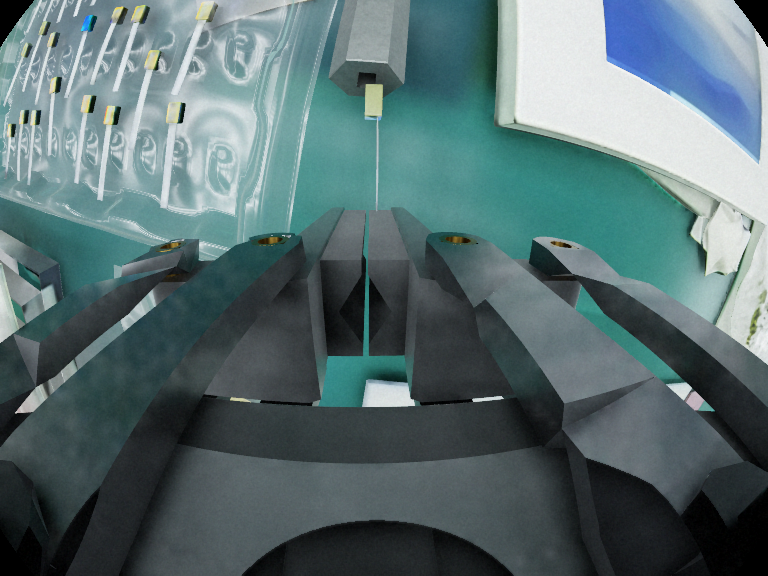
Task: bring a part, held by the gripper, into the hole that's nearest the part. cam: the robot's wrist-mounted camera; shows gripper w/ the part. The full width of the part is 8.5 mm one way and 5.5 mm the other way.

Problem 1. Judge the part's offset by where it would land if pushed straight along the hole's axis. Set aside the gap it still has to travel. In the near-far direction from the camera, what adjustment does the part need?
Move it nearer the camera.
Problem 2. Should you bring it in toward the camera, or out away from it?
In toward the camera
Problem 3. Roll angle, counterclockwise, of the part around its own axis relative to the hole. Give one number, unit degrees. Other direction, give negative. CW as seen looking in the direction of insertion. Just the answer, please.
-1
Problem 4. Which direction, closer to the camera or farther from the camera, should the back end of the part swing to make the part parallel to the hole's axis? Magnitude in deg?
19 deg closer
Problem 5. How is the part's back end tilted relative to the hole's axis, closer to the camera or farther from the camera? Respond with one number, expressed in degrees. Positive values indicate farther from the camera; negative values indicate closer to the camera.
19
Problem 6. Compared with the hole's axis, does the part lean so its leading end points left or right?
Left
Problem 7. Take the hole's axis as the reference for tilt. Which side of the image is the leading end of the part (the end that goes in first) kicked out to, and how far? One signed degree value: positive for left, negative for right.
5°
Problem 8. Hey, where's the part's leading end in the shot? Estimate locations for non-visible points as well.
(373, 86)
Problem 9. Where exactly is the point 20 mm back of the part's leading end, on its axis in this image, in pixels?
(372, 142)
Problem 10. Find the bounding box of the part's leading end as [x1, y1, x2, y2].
[365, 83, 382, 89]
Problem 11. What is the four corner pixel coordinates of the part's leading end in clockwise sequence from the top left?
(365, 83), (382, 83), (381, 89), (365, 89)
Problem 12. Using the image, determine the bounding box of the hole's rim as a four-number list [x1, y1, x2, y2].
[356, 72, 376, 88]
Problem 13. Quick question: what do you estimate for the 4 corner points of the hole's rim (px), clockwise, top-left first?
(356, 72), (376, 73), (374, 88), (356, 87)
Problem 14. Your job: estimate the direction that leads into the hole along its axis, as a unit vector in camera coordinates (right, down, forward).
[0.08, -1.00, -0.04]
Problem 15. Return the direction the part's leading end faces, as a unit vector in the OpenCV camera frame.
[0.03, -0.93, -0.36]
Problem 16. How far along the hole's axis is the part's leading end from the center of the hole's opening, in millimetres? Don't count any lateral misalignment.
1.3 mm
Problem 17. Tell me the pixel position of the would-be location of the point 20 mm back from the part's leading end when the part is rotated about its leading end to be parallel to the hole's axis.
(368, 137)
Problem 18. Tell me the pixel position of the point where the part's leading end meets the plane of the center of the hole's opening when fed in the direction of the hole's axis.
(374, 83)
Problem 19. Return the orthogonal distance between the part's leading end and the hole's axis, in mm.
3.2
